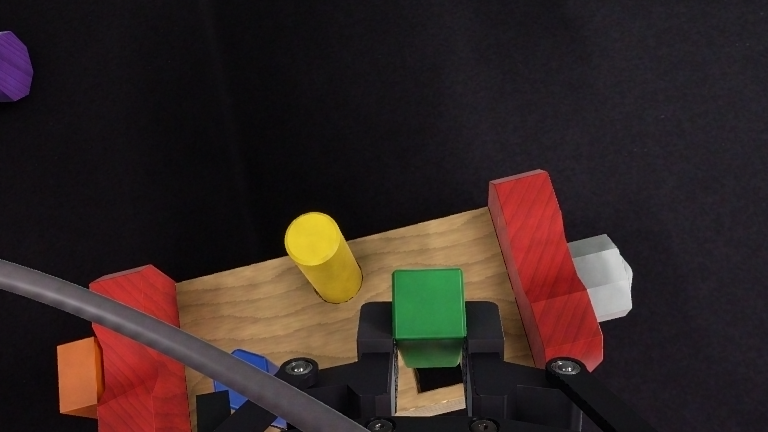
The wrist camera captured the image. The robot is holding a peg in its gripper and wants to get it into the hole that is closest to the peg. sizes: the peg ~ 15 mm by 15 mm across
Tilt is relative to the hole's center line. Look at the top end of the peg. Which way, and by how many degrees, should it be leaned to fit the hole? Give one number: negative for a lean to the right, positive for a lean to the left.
+3°
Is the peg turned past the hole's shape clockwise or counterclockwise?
clockwise
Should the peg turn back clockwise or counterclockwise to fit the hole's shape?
counterclockwise
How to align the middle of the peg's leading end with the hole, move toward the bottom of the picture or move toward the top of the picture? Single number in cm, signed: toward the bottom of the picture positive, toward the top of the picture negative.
0.20
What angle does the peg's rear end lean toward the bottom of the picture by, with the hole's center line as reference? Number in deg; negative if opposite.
3
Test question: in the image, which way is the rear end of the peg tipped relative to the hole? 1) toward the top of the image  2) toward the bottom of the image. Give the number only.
2
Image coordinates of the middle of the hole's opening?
[436, 362]
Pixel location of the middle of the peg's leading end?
[430, 340]
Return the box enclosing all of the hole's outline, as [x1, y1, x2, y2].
[406, 332, 467, 393]
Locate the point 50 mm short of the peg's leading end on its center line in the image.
[428, 306]
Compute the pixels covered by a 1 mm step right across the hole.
3.3
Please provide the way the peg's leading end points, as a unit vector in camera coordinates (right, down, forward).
[0.07, 0.31, 0.95]
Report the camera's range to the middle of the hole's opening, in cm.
22.7 cm
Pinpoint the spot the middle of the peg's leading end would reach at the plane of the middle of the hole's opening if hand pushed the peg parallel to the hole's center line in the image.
[435, 356]
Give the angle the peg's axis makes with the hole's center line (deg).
4 degrees
